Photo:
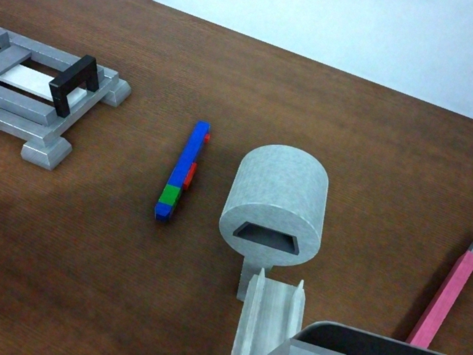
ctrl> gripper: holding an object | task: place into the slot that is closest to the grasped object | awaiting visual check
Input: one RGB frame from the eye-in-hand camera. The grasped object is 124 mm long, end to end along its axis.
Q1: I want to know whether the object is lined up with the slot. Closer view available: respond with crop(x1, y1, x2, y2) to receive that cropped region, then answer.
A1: crop(200, 175, 380, 355)
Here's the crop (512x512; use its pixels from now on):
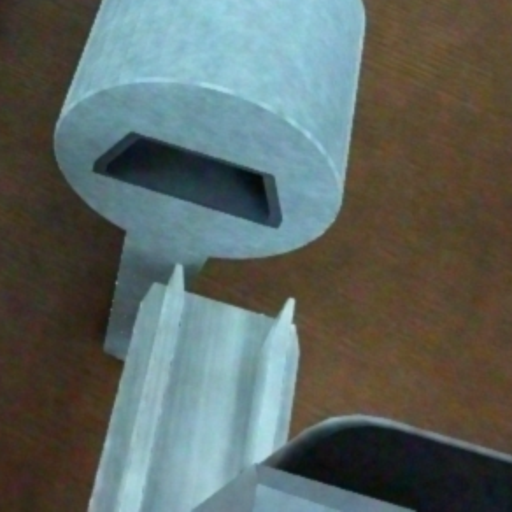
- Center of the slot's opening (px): [192, 177]
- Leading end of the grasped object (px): [228, 295]
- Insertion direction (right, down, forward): [0.26, -0.70, 0.66]
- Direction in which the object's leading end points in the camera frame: [0.25, -0.71, 0.66]
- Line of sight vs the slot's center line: 56°
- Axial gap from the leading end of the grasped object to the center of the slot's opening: 17.4 mm
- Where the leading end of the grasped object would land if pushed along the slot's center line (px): [244, 216]

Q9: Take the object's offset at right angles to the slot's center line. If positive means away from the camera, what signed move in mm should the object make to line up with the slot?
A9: -8.5 mm

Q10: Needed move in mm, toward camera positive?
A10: 8.5 mm

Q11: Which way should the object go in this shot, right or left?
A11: It should go left.

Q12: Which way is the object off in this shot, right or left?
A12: It's off to the right.
